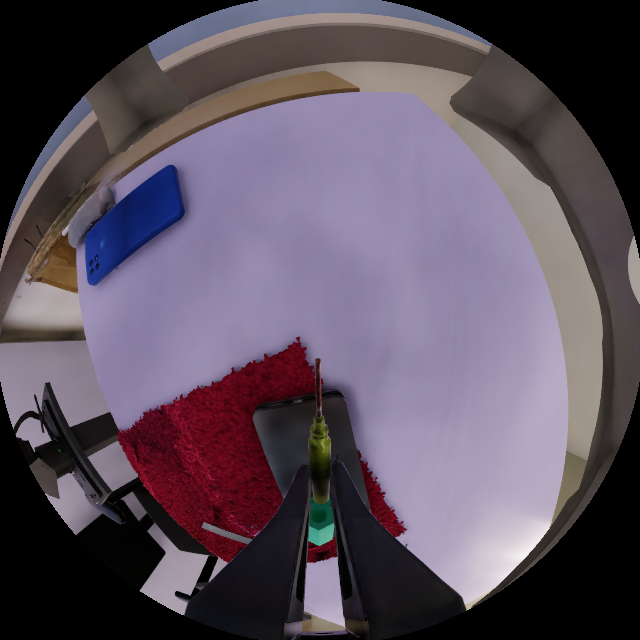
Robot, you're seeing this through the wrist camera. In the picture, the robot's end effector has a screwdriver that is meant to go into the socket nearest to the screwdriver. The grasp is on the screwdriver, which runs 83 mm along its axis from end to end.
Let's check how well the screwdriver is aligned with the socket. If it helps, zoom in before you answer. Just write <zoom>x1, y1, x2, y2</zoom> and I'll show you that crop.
<zoom>270, 440, 370, 540</zoom>
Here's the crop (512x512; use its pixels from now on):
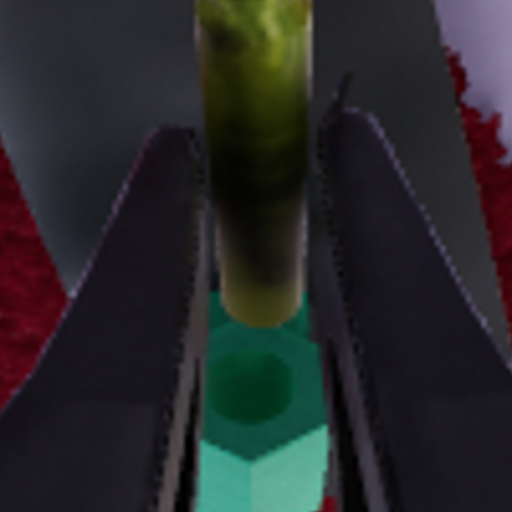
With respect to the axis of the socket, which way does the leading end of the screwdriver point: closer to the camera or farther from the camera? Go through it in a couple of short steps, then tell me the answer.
If it were straight, the screwdriver would be seen about 25° from end-on
It's seen about 29° from end-on
Its back end leans 29 - 25 = 4° farther from the camera, so its leading end points closer to the camera
Final answer: closer
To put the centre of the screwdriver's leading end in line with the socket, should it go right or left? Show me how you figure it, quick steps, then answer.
Leading end at (262, 299), socket at (249, 386)
Gap along the axis ≈ 21.6 mm
Pushed straight in, it lands at (263, 370)
Its miss has a component of 14.1 px right
Scale that way ≈ 8.84 px/mm
Offset = 14.1 / 8.84 = 1.6 mm
Final answer: left
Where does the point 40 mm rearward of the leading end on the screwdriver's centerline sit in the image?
(255, 64)
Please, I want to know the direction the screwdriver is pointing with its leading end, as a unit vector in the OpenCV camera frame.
[0.02, 0.96, 0.27]
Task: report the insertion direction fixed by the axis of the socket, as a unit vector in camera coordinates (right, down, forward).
[0.01, 0.94, 0.33]
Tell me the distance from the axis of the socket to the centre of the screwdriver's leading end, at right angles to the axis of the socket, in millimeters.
2.7 mm
